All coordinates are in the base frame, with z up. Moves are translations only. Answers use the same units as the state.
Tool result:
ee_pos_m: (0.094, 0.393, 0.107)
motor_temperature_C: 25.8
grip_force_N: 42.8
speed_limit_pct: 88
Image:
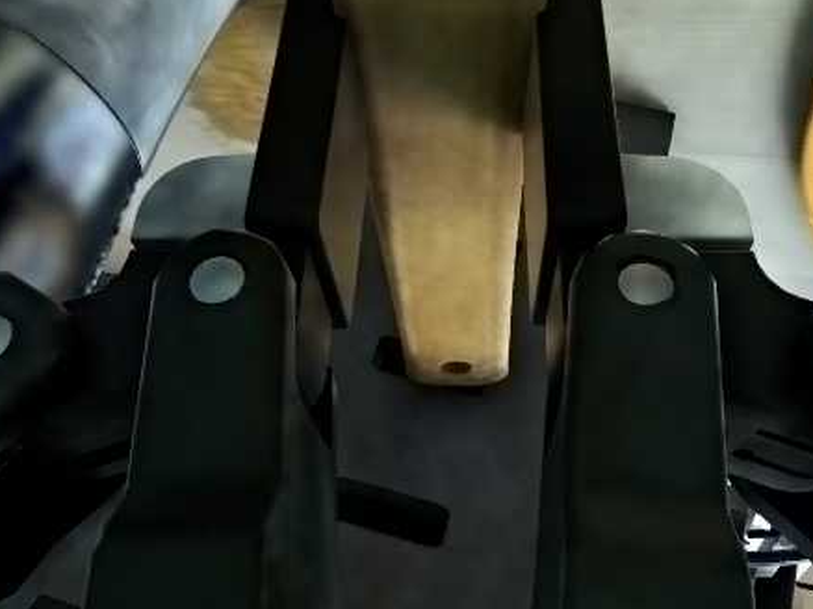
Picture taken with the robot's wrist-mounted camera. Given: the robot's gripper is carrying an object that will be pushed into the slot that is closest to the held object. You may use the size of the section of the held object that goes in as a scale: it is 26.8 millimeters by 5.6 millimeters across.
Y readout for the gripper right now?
0.393 m
